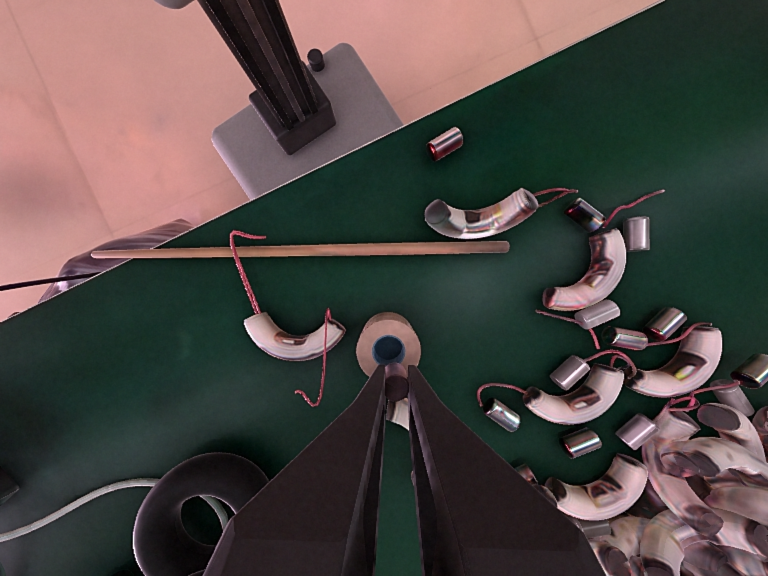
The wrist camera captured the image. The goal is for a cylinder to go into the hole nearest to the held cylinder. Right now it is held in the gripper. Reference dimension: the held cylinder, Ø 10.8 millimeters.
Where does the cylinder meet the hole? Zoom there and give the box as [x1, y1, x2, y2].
[340, 310, 470, 440]
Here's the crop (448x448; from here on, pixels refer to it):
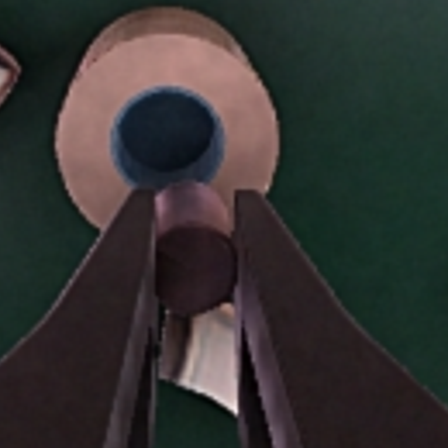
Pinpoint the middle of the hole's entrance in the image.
(167, 143)
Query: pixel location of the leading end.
(187, 218)
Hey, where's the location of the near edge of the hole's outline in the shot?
(163, 90)
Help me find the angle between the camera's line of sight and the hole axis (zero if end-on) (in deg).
15
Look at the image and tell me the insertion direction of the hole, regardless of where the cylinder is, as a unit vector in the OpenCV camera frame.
[0.00, -0.02, 1.00]
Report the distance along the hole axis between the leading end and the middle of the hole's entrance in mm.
Can't tell exactly when looking along the axis: roughly 2 to 16 mm. A look from the side would settle it.
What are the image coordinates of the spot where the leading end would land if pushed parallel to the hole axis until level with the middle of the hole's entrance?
(186, 207)
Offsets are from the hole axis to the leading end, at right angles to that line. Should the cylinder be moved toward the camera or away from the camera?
toward the camera
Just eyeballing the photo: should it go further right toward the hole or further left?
It should go further left.
